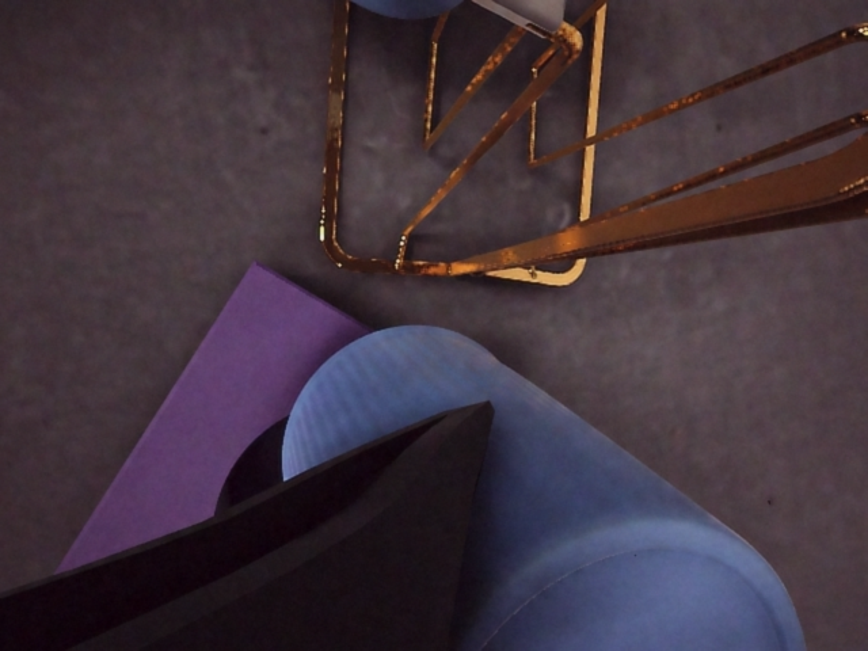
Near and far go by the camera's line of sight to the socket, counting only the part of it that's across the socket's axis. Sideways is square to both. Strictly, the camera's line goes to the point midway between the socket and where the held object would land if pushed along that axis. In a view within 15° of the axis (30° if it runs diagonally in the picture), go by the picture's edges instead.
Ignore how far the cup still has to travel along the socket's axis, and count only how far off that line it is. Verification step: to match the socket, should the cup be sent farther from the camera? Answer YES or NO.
YES
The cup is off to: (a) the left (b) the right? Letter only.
b
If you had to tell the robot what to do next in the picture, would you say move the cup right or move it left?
I'd say move it left.
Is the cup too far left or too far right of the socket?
right
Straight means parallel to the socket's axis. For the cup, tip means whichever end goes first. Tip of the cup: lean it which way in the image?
Left
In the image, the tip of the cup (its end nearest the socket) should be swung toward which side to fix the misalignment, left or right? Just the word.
left
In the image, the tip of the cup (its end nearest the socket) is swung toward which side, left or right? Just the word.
right
